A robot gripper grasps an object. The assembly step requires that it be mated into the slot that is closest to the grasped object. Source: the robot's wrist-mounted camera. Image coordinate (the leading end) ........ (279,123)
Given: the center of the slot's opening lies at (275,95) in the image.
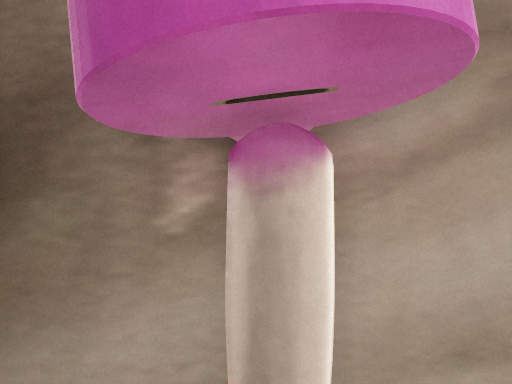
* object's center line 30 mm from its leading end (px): (282,312)
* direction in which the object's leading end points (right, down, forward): [0.00, -0.96, 0.27]
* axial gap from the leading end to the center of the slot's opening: 5 mm
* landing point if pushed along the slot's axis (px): (276,95)
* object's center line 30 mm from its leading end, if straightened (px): (303,309)
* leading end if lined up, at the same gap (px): (279,124)
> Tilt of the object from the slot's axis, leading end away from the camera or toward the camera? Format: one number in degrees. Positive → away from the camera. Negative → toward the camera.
11
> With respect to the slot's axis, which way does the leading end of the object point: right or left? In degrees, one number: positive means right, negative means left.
6
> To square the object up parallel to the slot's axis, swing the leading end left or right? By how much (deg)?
left, 6°
